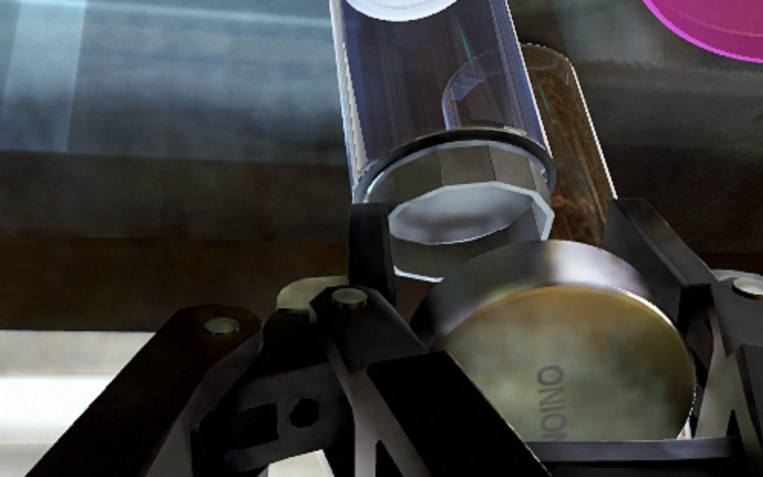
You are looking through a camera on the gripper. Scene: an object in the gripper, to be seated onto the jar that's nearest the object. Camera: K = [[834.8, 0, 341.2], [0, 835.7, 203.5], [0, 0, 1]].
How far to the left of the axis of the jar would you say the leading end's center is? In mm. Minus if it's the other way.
-8
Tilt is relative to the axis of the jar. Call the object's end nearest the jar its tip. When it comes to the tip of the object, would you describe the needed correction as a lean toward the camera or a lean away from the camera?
Toward
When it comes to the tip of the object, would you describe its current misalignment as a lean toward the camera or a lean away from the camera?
Away
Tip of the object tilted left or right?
Left
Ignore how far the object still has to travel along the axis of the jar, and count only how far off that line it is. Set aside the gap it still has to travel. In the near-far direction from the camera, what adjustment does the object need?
Move it farther from the camera.
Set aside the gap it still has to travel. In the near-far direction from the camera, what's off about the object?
It's too near the camera.
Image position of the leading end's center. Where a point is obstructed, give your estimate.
(533, 356)
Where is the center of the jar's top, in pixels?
(462, 236)
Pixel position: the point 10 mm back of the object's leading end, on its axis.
(548, 395)
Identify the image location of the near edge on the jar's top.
(449, 185)
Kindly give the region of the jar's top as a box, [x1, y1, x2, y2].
[372, 181, 552, 281]
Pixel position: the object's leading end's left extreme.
(403, 385)
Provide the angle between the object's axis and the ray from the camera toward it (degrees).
38
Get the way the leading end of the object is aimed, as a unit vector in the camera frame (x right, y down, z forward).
[-0.02, -0.43, 0.90]
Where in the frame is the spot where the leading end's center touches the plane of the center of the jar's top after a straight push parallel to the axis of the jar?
(492, 183)
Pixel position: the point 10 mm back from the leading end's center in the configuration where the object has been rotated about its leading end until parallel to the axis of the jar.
(546, 415)
